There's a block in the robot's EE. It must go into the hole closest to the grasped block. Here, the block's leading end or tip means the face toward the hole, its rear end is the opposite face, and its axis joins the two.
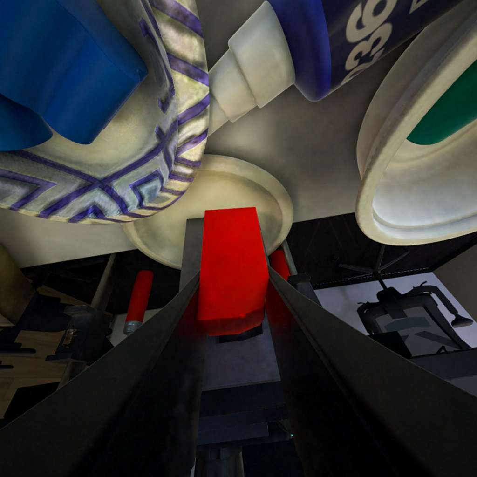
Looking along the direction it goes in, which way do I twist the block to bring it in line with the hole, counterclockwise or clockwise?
Twist it 2° counterclockwise.

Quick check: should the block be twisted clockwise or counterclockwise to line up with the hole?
counterclockwise

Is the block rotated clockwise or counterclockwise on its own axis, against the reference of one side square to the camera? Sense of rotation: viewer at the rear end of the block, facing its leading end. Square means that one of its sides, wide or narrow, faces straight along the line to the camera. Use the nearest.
clockwise

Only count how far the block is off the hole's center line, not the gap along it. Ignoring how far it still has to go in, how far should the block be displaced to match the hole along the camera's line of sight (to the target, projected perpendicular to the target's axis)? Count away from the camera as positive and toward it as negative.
+1.9 mm

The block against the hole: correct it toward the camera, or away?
away
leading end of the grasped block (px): (235, 278)
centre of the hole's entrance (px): (237, 290)
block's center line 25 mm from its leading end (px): (233, 255)
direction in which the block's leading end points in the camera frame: [0.03, 0.63, 0.78]
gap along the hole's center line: 22.0 mm
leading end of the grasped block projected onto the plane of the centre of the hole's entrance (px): (237, 293)
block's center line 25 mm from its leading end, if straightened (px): (232, 255)
